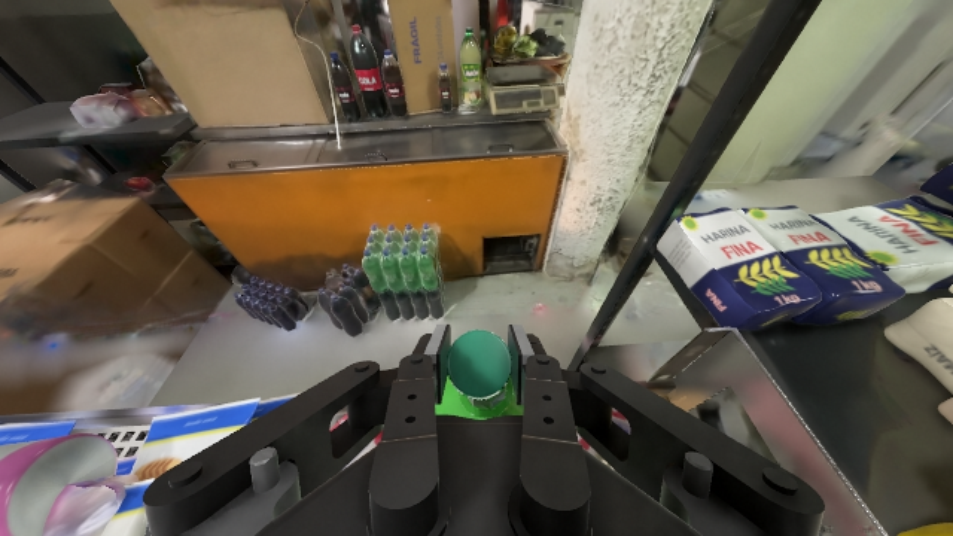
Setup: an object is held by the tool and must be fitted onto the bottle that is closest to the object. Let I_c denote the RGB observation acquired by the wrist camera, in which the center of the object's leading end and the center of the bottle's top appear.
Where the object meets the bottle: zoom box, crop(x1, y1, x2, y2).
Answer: crop(410, 300, 560, 450)
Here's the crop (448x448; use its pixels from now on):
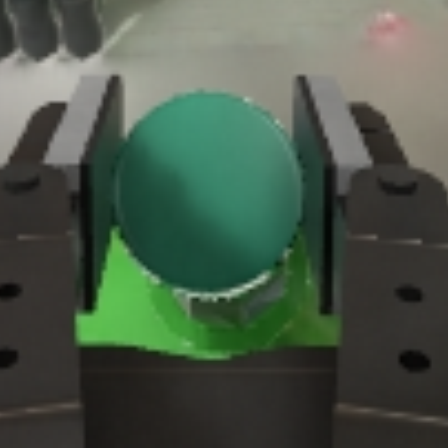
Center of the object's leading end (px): (207, 199)
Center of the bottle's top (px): (226, 236)
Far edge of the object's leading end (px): (207, 107)
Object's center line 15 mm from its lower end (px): (207, 187)
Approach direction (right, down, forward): [0.02, 0.67, 0.74]
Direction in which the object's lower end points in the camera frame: [0.01, 0.43, 0.91]
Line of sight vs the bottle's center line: 22°
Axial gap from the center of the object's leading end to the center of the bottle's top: 22 mm
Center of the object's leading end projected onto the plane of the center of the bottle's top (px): (209, 248)

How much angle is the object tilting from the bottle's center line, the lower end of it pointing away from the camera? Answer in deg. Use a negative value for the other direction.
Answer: 17

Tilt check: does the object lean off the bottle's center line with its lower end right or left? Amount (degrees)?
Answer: Left, 1°

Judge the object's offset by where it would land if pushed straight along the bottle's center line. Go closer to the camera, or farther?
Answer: Farther.

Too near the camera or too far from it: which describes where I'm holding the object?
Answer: Too near the camera.
